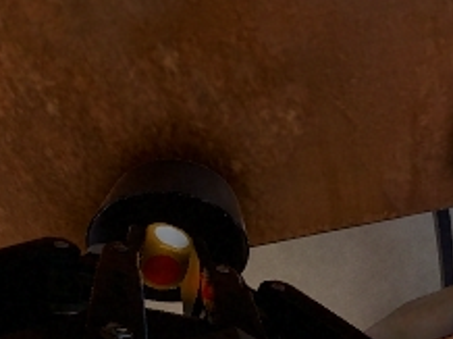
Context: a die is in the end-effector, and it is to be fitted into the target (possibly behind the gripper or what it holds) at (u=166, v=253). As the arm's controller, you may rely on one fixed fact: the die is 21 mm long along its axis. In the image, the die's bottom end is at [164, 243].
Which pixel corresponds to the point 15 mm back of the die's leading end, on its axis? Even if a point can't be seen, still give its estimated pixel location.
[162, 261]

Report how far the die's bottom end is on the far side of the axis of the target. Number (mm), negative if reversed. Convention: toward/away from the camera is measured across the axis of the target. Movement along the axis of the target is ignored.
-20.8

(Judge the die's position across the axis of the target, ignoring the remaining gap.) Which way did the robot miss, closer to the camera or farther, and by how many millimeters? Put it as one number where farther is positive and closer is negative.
-20.8 mm

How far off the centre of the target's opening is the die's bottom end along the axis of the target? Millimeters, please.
14.2 mm

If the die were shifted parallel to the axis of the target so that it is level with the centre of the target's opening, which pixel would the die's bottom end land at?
[168, 223]

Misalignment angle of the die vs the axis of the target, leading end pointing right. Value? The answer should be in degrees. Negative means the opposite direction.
-3

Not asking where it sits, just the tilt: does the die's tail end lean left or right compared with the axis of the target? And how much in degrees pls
3 degrees right

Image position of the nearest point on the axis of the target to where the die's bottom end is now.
[162, 273]

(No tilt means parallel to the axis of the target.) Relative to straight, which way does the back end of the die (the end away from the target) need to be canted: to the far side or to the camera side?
Far side

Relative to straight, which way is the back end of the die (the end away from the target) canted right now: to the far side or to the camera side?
Camera side

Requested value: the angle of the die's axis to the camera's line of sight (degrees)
31
